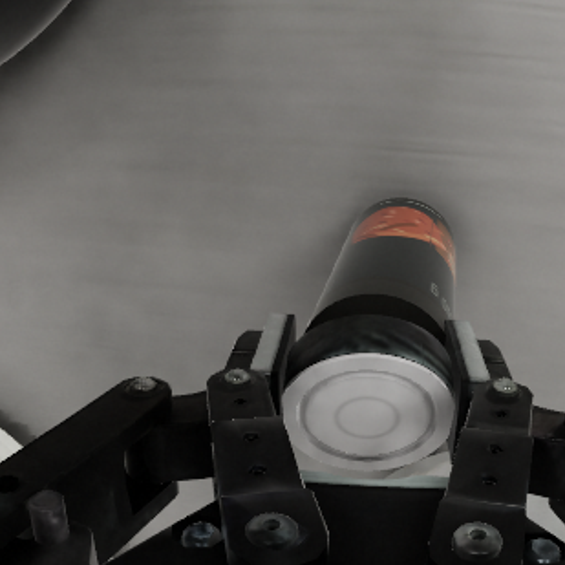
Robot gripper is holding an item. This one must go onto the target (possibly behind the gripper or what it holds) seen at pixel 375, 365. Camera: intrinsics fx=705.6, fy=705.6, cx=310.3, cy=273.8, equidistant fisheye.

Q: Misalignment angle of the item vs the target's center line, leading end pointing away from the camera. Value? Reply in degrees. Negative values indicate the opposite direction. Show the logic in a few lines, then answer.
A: Leading end at (367, 377)
10 mm back along its center line: (367, 409)
If it were straight, that would be at (362, 399)
The difference has a component of 9.3 px away from the camera
At about 3.68 px/mm, that's 9.3 / 3.68 = 2.5 mm
Its back end leans asin(2.5 / 10) = 14° that way, so its leading end points toward the camera
Answer: -14
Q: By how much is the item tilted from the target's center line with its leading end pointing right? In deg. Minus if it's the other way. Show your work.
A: Leading end at (367, 377)
10 mm back along its center line: (367, 409)
If it were straight, that would be at (362, 399)
The difference has a component of 6.9 px right
At about 4.41 px/mm, that's 6.9 / 4.41 = 1.6 mm
Its back end leans asin(1.6 / 10) = 9° that way, so its leading end points left
Answer: -9
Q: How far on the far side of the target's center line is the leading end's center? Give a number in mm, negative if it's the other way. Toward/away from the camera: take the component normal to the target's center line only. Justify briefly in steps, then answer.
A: Leading end at (367, 377), target at (375, 365)
Gap along the axis ≈ 12.2 mm
Pushed straight on, it lands at (373, 353)
Its miss has a component of 11.7 px toward the camera
Scale that way ≈ 3.42 px/mm
Offset = 11.7 / 3.42 = 3.4 mm
Answer: -3.4
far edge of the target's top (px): (360, 428)
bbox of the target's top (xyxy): [298, 293, 453, 430]
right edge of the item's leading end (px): (450, 386)
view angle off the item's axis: 47°
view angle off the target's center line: 30°
